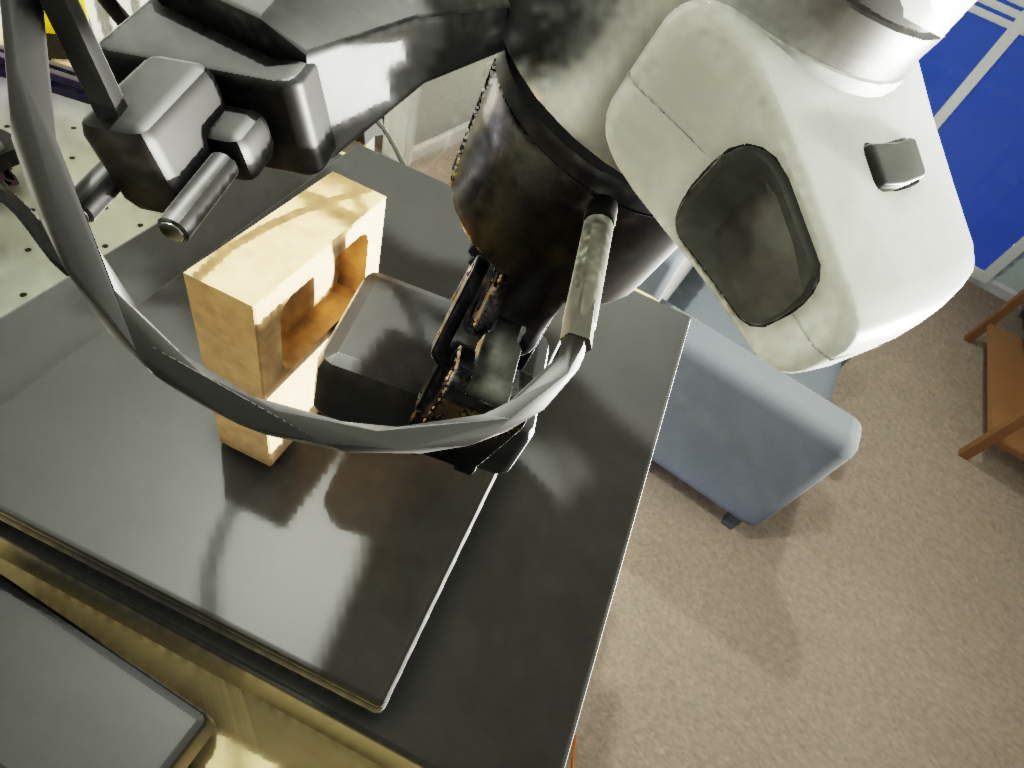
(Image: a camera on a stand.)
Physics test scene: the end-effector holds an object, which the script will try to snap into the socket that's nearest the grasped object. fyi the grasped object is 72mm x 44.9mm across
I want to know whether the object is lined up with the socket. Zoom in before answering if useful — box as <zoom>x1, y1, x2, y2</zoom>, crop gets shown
<zoom>190, 170, 560, 540</zoom>
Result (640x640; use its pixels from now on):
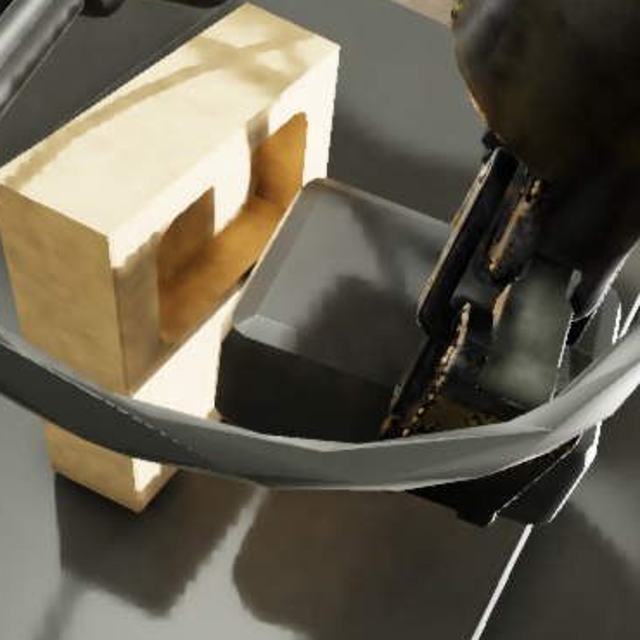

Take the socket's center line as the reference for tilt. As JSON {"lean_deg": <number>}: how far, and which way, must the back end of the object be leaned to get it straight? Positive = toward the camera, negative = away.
{"lean_deg": 10.9}

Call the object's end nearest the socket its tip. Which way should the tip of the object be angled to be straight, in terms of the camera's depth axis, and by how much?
Away from the camera, 10.9°

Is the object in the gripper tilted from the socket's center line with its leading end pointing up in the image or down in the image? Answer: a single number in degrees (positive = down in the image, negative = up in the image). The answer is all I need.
6.0

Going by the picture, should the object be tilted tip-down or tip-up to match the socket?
tip-up

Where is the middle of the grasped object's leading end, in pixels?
[256, 288]

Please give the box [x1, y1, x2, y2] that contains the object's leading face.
[207, 177, 302, 405]

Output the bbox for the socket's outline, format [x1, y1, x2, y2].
[154, 100, 310, 355]

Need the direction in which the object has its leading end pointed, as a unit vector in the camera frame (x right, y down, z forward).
[-0.93, -0.34, -0.14]

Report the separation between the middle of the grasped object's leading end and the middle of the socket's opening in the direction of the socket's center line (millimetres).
14.2 mm

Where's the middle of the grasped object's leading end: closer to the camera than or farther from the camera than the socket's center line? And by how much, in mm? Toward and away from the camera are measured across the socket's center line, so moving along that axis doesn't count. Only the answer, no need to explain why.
Closer, 2.0 mm

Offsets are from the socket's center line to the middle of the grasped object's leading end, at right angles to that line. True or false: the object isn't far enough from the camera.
True

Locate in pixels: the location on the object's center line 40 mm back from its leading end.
[387, 336]

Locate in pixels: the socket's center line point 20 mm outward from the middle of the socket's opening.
[298, 253]

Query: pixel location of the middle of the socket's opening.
[238, 224]

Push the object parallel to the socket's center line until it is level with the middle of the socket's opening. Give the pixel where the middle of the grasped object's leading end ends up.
[213, 267]
